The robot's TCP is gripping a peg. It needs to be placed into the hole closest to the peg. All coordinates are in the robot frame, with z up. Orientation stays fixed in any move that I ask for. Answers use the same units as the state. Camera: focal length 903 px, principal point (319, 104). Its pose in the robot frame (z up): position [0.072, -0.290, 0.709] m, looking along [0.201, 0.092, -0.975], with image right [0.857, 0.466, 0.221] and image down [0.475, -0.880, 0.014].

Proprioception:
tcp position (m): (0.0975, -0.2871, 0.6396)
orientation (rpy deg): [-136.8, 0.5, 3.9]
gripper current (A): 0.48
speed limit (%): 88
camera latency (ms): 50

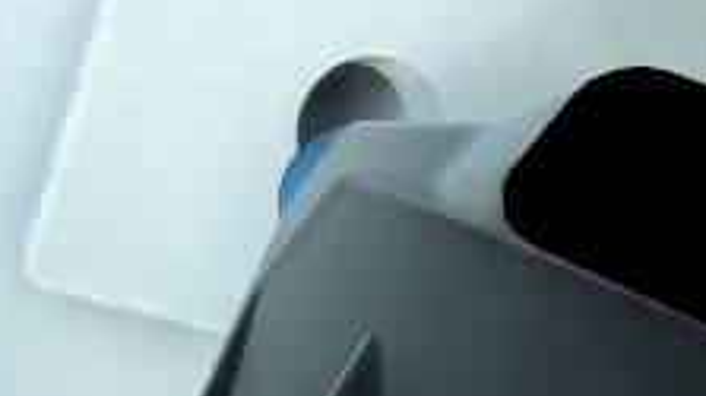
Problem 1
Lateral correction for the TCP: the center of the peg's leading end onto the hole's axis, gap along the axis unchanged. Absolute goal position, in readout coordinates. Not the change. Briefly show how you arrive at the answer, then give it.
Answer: Now at (0.0975, -0.2871, 0.6396)
Move by (-0.0006, 0.0074, 0.0000)
x: 0.0975 - 0.0006 = 0.0969
y: -0.2871 + 0.0074 = -0.2797
z: 0.6396 + 0.0000 = 0.6396
=> (0.0969, -0.2797, 0.6396)

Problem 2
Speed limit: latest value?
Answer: 88%
